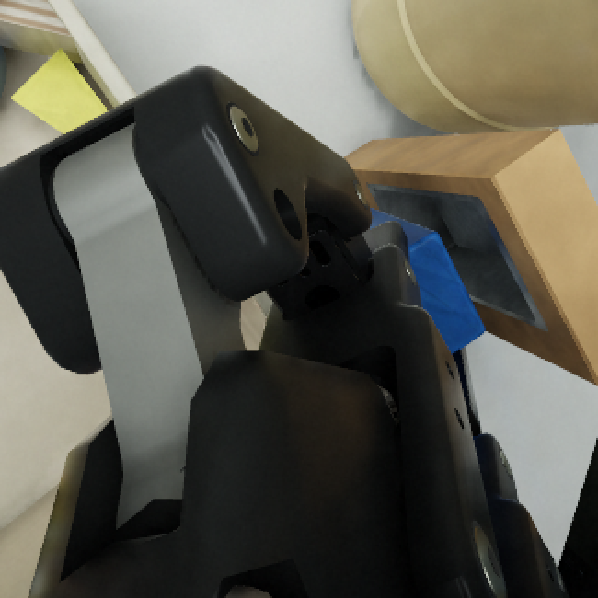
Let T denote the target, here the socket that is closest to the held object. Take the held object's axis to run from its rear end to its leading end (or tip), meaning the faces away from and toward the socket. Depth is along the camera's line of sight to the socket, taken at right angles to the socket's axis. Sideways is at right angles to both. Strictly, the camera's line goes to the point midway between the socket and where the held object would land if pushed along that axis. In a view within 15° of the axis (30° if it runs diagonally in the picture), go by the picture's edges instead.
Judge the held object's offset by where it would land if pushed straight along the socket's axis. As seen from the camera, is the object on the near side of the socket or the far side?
far
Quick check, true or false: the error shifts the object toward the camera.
False
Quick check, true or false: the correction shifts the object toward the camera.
True
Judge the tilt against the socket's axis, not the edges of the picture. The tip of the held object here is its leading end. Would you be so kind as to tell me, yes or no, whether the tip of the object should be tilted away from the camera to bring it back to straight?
Yes
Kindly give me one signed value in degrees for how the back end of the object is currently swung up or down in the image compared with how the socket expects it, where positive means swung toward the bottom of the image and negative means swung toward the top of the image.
-4°
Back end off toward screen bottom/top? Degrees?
Toward screen top, 4°
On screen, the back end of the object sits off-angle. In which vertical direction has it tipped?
Up
